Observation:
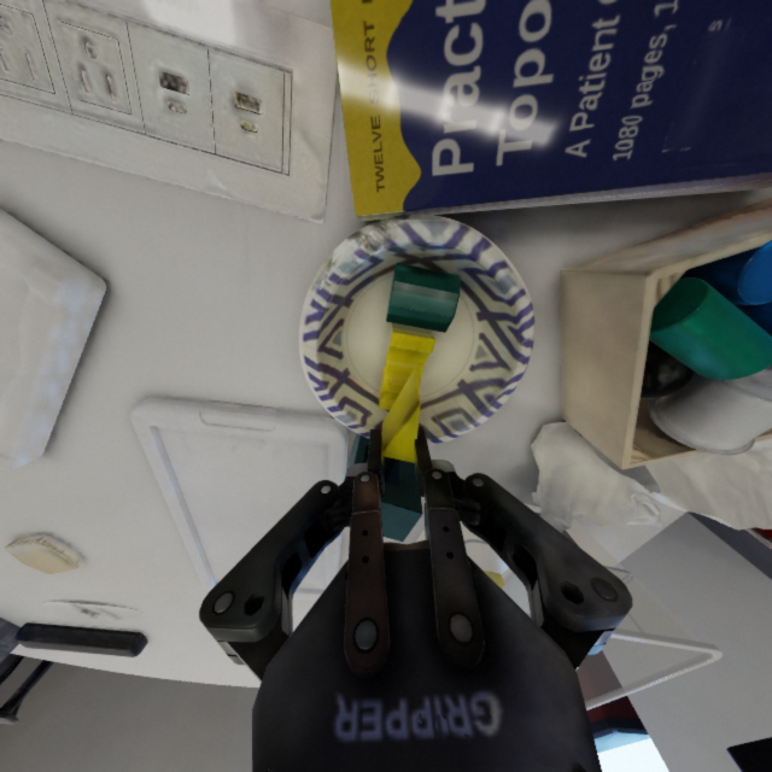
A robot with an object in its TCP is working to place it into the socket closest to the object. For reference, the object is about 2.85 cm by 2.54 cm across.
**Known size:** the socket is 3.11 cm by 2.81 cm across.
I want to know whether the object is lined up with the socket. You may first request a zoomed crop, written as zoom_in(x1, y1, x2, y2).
zoom_in(310, 360, 510, 560)
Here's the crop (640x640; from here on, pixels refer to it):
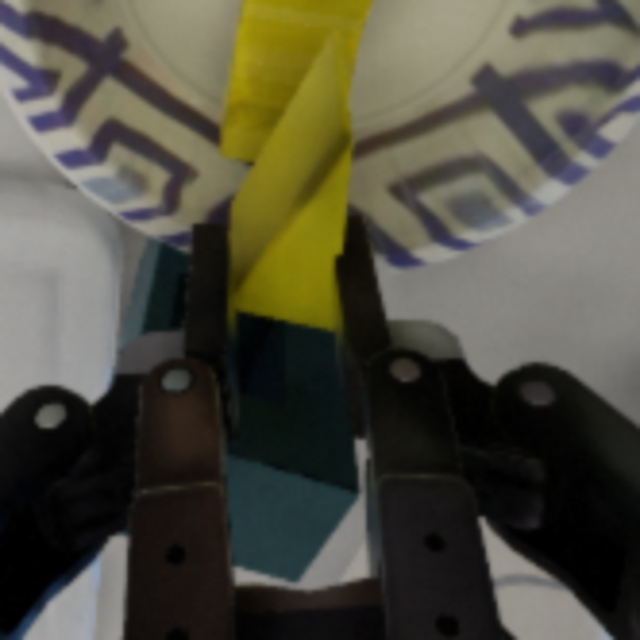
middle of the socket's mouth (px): [229, 334]
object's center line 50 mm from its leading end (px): [381, 125]
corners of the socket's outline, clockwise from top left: [179, 271], [284, 305], [286, 407], [162, 369]
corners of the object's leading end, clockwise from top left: [230, 202], [326, 226], [334, 332], [225, 309]
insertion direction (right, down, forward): [-0.36, 0.83, 0.42]
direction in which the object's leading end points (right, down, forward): [-0.35, 0.68, 0.65]
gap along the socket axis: 18.3 mm
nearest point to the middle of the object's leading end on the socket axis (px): [258, 277]
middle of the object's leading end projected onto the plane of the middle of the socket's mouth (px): [250, 320]
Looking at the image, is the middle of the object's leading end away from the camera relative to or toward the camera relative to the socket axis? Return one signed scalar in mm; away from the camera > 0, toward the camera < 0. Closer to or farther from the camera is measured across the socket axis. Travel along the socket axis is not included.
+8.0
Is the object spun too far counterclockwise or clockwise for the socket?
Counterclockwise
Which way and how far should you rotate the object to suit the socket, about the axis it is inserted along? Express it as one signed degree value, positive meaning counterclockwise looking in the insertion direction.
-6.9°
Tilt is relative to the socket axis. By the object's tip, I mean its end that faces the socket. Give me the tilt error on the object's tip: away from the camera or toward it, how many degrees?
Away from the camera, 14.8°
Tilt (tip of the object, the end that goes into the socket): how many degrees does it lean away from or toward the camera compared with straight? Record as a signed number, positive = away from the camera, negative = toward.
14.8°
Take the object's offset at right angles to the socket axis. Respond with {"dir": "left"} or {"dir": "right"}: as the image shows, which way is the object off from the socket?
{"dir": "right"}
